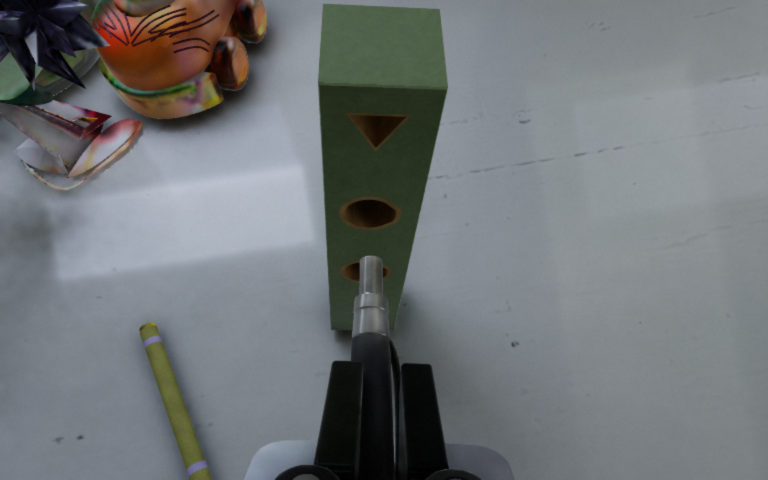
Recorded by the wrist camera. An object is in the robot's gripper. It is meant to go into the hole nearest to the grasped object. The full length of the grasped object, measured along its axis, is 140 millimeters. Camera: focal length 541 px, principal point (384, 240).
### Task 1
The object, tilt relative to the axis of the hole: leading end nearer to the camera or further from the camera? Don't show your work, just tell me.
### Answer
Nearer

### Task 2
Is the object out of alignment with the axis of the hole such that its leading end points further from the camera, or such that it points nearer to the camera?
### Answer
Nearer

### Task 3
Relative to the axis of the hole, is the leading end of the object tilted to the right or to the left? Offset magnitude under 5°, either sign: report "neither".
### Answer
neither

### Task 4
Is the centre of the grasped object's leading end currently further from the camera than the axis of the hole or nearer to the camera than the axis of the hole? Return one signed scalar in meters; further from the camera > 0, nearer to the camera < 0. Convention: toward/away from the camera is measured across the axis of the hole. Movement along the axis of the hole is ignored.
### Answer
-0.011

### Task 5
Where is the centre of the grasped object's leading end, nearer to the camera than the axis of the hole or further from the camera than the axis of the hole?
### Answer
Nearer

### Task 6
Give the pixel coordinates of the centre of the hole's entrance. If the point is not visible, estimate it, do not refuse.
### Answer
(370, 214)

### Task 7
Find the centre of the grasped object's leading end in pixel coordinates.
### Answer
(371, 259)

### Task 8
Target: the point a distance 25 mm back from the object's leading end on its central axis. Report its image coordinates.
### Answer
(370, 350)

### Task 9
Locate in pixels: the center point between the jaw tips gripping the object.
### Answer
(380, 403)

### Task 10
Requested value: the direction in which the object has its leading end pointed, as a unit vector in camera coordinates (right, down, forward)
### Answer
[-0.01, -0.89, 0.46]

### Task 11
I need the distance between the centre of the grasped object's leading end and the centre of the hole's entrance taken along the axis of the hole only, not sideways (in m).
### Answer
0.022 m

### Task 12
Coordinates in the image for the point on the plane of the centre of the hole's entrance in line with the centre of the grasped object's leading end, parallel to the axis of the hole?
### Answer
(370, 193)

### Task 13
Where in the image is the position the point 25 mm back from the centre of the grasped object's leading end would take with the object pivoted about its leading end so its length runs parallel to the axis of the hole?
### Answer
(371, 348)

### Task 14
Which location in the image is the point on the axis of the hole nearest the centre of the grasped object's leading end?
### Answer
(370, 277)

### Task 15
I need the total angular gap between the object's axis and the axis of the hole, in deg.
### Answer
3.3°
